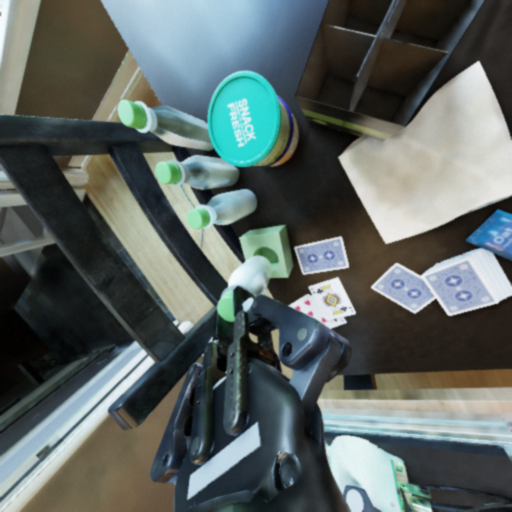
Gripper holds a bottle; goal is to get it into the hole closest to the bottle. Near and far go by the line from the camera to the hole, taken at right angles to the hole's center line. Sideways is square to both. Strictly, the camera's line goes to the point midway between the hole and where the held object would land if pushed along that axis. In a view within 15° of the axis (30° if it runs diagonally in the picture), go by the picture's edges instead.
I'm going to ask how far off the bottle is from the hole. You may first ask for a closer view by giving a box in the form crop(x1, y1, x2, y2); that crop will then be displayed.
crop(190, 240, 300, 350)
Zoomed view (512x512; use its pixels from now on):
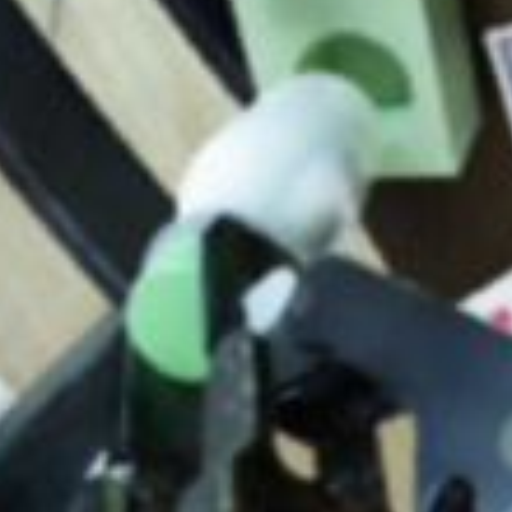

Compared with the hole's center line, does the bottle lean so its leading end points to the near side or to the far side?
Far side

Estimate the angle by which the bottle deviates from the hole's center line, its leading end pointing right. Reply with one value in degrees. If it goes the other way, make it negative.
-1

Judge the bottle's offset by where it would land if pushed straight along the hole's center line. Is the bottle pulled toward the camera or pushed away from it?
pushed

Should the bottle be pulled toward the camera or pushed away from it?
pulled

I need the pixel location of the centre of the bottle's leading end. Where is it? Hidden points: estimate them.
(317, 137)

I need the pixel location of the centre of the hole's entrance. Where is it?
(352, 91)

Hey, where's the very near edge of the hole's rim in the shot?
(386, 47)

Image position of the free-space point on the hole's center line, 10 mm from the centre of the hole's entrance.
(343, 101)

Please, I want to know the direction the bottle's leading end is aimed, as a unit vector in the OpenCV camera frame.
[0.17, -0.15, 0.97]

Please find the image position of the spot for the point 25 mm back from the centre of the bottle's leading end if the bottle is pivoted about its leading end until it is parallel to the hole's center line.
(292, 169)

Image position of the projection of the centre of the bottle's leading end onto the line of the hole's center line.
(325, 125)

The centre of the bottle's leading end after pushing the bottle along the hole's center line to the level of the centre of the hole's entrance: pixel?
(344, 102)
